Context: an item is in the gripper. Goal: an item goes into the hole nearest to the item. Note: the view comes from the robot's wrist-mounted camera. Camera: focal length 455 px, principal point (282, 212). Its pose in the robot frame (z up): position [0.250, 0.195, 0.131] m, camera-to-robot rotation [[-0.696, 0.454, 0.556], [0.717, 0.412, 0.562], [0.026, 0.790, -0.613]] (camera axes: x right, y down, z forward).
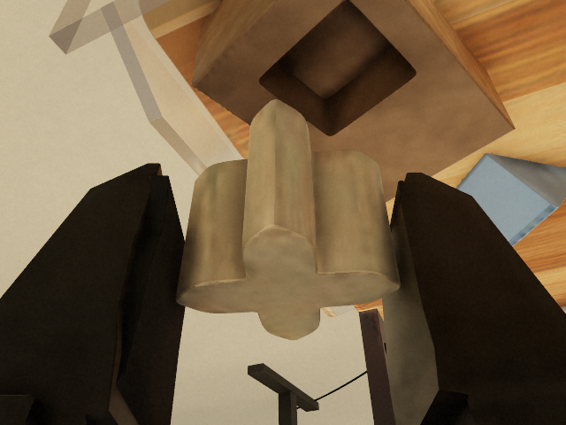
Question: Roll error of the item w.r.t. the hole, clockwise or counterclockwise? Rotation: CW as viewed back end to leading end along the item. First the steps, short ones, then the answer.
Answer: Across its leading end, its midline runs from (228, 143) to (333, 200)
Matched to the hole, that would run from (232, 139) to (329, 203)
So it's rolled about 6° counterclockwise
Answer: Counterclockwise
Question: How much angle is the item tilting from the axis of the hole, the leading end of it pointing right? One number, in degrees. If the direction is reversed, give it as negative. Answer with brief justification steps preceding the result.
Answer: Leading end at (284, 173)
20 mm back along its center line: (285, 269)
If it were straight, that would be at (288, 270)
The difference has a component of 3.0 px left
At about 6.49 px/mm, that's 3.0 / 6.49 = 0.5 mm
Its back end leans asin(0.5 / 20) = 1° that way, so its leading end points right
Answer: 1
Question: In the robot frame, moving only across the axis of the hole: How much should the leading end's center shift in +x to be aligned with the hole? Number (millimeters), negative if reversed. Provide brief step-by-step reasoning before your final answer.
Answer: Move right ≈ 12.3 mm, along [-0.78, 0.62, 0.00]
Move away from the camera ≈ 1.8 mm, along [0.62, 0.78, 0.00]
x: 12.3 × -0.78 + 1.8 × 0.62 = -8.5 mm
Answer: -8.5
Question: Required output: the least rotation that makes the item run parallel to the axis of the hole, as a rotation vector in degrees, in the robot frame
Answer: [-2, 0, 0]
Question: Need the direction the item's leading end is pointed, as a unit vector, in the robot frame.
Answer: [-0.01, 0.03, -1.00]
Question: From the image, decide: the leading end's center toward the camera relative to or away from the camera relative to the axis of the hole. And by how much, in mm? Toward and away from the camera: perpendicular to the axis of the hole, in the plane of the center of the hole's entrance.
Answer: Toward, 1.8 mm
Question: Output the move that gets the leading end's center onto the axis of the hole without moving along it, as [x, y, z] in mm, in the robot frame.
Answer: [-8.5, 9.0, 0.0]
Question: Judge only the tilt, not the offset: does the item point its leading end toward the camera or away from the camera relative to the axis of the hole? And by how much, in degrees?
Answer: Away, 1 degree
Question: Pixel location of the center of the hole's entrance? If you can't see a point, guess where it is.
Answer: (337, 77)
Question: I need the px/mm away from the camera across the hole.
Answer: 3.8
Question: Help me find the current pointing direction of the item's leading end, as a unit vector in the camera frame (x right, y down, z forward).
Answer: [0.00, -0.78, 0.63]
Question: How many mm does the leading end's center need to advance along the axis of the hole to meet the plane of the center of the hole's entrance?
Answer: 28.6 mm
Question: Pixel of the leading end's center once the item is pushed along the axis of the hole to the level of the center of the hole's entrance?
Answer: (281, 77)
